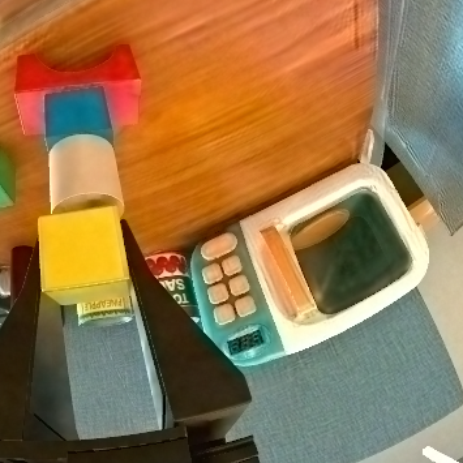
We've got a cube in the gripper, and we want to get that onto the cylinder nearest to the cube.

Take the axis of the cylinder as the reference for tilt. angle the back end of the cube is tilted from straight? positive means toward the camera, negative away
-7°

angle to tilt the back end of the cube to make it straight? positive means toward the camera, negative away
+7°

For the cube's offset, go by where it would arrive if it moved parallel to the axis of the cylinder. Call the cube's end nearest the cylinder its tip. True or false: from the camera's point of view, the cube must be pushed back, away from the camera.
False

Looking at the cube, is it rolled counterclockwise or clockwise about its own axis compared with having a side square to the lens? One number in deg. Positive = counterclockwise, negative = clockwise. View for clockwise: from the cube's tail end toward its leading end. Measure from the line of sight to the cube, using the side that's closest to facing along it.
6

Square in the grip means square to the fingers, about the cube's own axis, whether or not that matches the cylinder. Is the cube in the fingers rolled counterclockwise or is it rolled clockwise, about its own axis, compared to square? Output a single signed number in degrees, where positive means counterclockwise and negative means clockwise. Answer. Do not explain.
1

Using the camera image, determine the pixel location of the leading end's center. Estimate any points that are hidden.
[83, 224]

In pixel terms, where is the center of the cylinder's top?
[88, 214]

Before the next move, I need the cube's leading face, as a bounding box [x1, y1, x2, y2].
[36, 202, 122, 242]

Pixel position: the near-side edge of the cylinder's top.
[86, 193]

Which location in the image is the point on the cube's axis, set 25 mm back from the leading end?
[90, 286]

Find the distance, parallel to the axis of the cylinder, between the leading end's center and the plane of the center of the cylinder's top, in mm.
3 mm

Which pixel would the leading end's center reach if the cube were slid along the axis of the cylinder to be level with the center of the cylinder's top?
[82, 218]

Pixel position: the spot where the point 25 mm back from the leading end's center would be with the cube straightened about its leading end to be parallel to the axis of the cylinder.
[89, 284]

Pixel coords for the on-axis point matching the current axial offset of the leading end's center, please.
[88, 220]

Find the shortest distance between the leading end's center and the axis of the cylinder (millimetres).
4 mm
